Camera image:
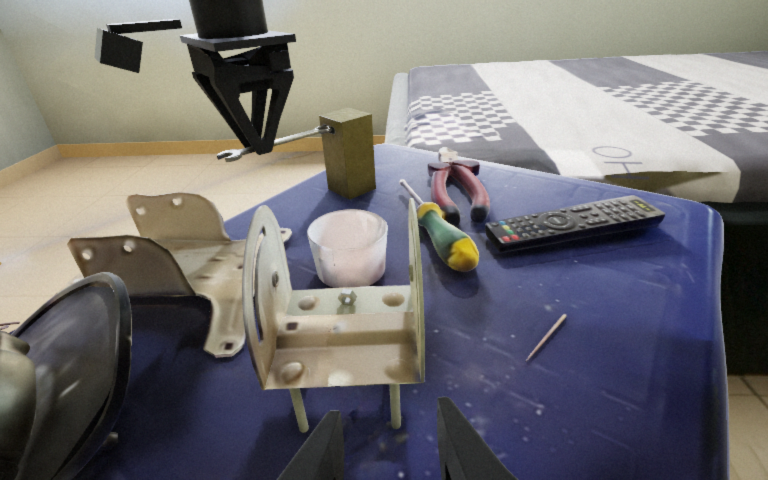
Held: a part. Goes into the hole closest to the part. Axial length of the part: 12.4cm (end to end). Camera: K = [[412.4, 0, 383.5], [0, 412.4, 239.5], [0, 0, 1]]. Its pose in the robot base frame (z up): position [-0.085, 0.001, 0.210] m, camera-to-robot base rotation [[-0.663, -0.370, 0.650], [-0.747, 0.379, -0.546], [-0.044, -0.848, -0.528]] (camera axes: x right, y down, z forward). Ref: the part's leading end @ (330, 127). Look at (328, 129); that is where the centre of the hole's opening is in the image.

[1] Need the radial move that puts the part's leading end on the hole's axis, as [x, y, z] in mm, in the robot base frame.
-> [3.6, 0.0, -2.8]
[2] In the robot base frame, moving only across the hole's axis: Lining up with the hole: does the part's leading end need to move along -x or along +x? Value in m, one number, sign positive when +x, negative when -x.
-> 0.0036
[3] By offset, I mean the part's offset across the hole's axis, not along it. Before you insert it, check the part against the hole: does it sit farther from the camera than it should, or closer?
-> Closer
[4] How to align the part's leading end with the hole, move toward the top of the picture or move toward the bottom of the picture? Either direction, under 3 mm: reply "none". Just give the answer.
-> none
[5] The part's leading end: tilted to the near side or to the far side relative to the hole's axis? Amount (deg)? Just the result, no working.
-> near side, 1 deg
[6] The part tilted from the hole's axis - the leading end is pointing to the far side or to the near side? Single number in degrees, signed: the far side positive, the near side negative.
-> -1
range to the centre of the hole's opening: 47.0 cm
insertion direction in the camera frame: [0.75, -0.38, 0.55]
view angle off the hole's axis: 58 deg
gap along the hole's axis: 0.0006 m
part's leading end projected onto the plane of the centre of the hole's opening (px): (330, 127)
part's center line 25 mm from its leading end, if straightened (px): (310, 133)
